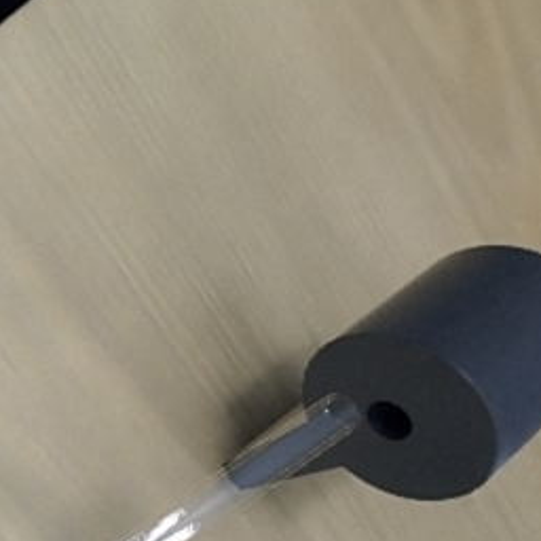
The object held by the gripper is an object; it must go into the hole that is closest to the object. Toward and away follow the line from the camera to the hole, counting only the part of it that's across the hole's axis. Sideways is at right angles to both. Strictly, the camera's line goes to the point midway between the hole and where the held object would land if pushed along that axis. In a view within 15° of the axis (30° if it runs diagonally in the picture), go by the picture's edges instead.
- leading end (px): [342, 410]
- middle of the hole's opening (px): [388, 420]
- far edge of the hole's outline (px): [375, 431]

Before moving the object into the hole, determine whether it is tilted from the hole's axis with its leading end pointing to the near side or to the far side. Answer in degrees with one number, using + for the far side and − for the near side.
-6

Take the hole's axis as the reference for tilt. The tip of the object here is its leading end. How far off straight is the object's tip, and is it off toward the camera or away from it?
6°, toward the camera
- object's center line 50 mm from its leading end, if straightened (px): [193, 531]
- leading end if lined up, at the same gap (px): [362, 443]
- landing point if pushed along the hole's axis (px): [369, 388]
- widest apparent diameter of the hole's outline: 50 px
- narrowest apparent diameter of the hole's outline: 34 px
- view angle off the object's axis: 54°
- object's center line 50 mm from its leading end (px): [176, 528]
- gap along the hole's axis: 10.3 mm
